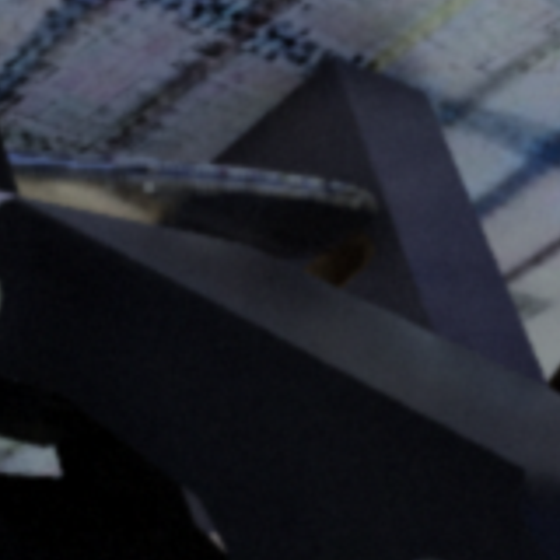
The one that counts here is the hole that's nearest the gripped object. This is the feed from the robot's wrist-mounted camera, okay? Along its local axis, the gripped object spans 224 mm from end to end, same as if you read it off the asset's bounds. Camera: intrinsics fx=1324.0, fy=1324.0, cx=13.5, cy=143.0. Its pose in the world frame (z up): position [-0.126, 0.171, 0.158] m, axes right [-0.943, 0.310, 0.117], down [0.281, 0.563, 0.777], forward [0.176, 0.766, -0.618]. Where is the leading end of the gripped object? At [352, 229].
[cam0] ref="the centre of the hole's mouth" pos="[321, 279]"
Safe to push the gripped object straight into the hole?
No. Swing the gripped object's tail end 7° toward the top of the picture and 8° away from the viewer, pivoting on its leading end. Shift the gripped object 9.7 mm toward the bottom of the picture and 5.4 mm away from the viewer. Then push it straight in.
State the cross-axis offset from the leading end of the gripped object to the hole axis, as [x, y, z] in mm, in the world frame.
[8.4, 6.5, 3.0]
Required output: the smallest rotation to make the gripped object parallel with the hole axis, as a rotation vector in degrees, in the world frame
[8, 7, 1]
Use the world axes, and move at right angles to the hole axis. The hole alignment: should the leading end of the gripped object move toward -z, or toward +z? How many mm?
+z, 3.0 mm
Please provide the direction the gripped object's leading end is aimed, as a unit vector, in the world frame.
[-0.59, 0.79, -0.19]
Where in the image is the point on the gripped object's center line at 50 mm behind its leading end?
[138, 196]
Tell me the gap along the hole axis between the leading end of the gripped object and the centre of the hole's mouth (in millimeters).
1.9 mm
